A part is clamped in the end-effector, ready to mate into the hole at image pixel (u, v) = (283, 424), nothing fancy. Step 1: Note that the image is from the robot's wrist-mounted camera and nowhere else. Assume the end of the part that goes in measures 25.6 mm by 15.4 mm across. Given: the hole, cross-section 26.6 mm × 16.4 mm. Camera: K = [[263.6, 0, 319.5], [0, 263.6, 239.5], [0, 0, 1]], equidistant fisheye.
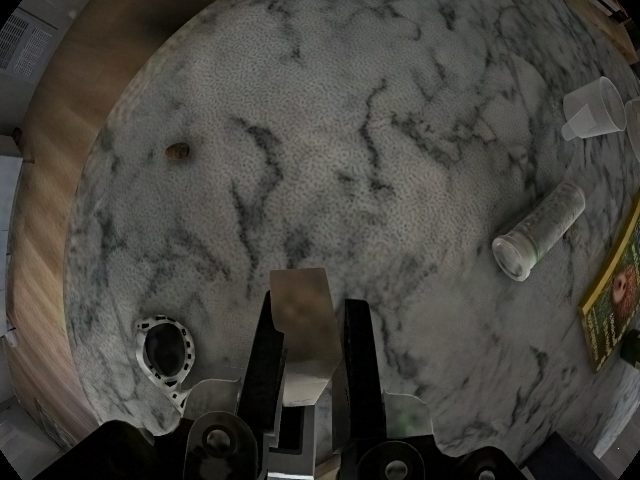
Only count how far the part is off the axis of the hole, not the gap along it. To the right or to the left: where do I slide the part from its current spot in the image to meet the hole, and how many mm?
To the left, 11.5 mm
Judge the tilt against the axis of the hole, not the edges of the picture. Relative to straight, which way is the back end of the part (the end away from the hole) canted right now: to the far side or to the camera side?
Camera side
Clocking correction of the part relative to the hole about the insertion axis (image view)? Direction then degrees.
CW 10 deg
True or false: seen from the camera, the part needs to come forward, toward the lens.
True
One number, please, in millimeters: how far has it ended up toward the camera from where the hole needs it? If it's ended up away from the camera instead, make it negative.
-15.6 mm
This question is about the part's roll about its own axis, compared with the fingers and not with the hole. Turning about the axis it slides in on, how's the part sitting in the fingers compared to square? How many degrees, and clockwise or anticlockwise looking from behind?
12 degrees anticlockwise
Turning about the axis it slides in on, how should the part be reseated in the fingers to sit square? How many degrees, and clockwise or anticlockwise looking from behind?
12 degrees clockwise
